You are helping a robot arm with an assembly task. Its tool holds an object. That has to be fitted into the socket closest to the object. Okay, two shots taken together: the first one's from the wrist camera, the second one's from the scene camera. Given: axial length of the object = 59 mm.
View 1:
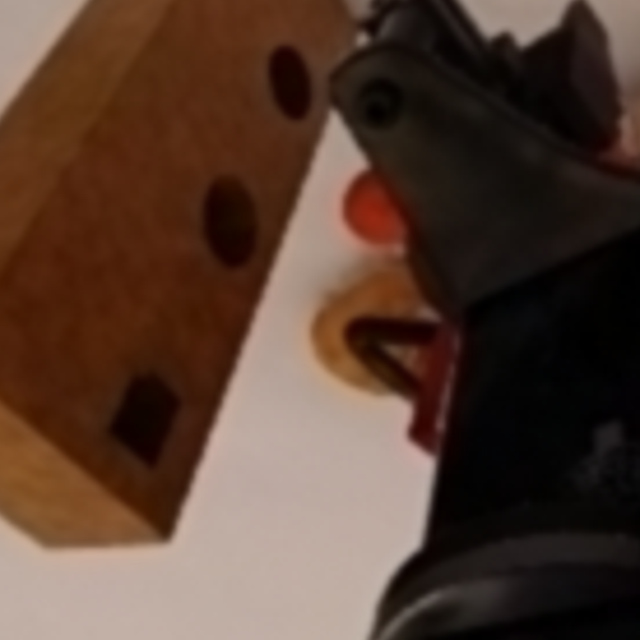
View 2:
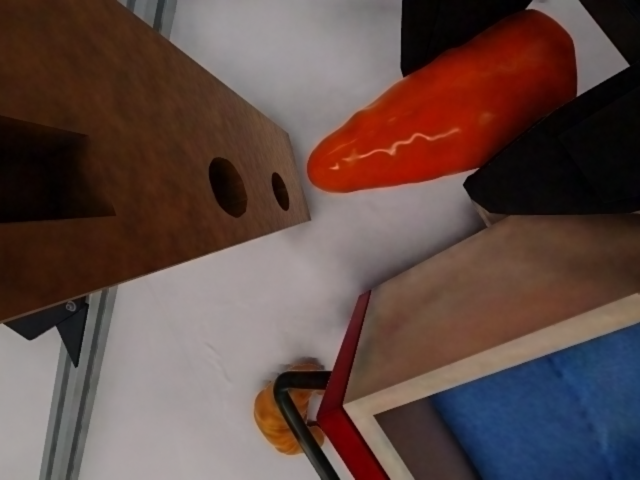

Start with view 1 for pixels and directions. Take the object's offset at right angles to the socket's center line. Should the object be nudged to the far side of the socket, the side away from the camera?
No
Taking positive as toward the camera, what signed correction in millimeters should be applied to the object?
+3 mm
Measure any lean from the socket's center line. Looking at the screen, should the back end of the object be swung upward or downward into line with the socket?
downward
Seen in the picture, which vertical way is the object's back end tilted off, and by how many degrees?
Up, 9°
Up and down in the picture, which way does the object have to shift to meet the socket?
Up
